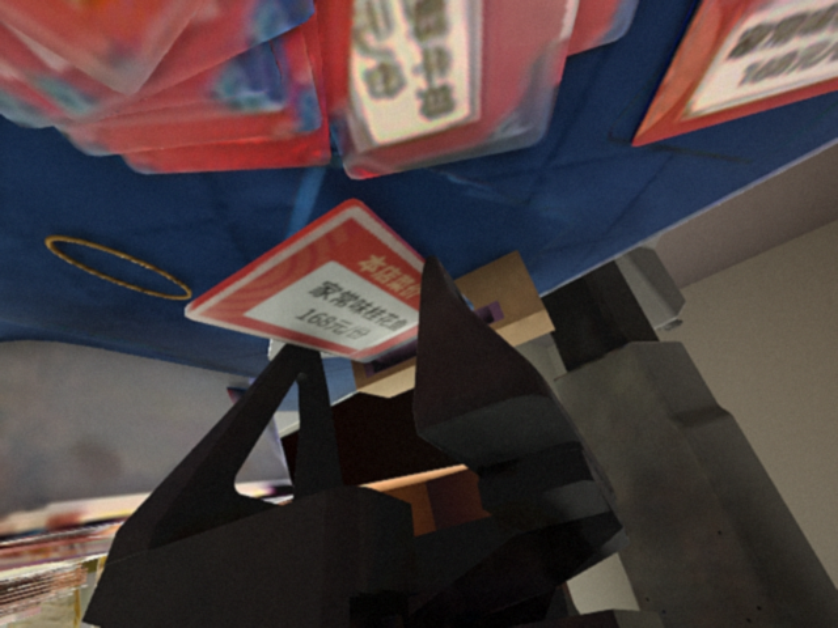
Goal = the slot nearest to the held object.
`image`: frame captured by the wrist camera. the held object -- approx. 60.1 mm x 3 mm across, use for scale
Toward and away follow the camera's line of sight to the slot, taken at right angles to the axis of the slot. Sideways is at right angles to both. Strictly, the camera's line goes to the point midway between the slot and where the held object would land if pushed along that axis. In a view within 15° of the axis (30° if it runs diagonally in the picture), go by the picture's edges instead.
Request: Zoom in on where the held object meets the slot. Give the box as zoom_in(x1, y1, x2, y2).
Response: zoom_in(250, 80, 630, 460)
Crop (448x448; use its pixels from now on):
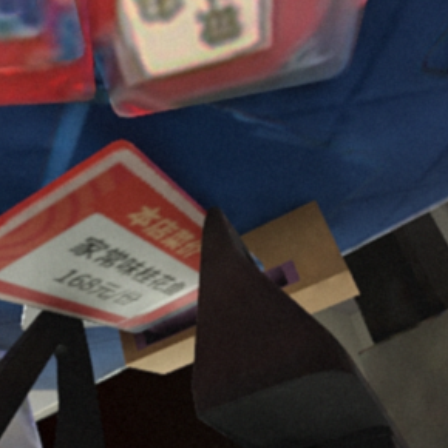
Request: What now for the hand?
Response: Tilt the held object's back end 2° up in the image, pivoting on its leading end. Shift the held object 3 mm closer to the camera. Then push it straight in.
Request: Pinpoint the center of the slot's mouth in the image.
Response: (210, 307)
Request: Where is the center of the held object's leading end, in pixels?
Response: (197, 300)
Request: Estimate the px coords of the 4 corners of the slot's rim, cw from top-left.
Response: (142, 328), (281, 265), (288, 284), (146, 345)
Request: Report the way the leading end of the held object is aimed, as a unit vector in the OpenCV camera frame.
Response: [0.42, 0.25, 0.87]
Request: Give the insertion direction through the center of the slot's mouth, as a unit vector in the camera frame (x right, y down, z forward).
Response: [0.43, 0.30, 0.85]
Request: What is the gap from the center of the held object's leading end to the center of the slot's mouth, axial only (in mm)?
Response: 7
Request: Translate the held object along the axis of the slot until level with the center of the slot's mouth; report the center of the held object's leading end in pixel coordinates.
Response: (205, 304)
